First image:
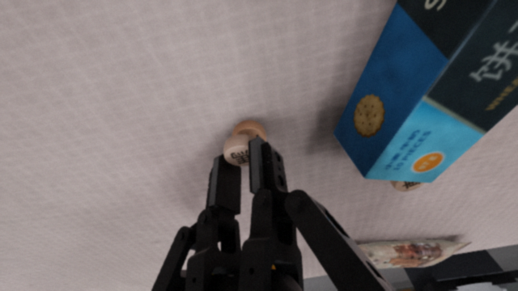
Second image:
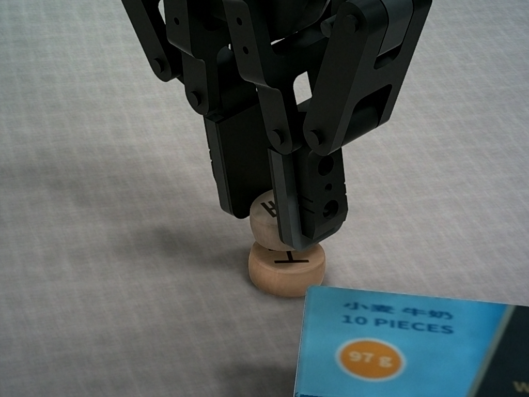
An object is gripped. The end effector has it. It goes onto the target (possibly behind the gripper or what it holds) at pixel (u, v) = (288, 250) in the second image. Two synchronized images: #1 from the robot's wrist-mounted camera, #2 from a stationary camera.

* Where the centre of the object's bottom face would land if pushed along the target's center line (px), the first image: (242, 141)
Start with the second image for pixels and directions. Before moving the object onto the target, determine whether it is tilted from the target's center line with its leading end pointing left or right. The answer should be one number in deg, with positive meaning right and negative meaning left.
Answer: 10.9
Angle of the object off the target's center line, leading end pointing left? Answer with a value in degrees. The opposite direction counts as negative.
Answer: -10.9
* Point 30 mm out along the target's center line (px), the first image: (250, 173)
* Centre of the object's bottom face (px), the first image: (242, 144)
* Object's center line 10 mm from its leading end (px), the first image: (242, 156)
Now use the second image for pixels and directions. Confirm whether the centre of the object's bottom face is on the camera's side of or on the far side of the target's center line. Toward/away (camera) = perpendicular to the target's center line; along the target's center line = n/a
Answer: Far side
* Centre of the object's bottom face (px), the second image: (290, 231)
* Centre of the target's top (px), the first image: (249, 141)
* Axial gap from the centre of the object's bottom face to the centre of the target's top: 4.2 mm
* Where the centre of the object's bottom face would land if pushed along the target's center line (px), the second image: (289, 242)
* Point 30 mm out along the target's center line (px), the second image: (296, 172)
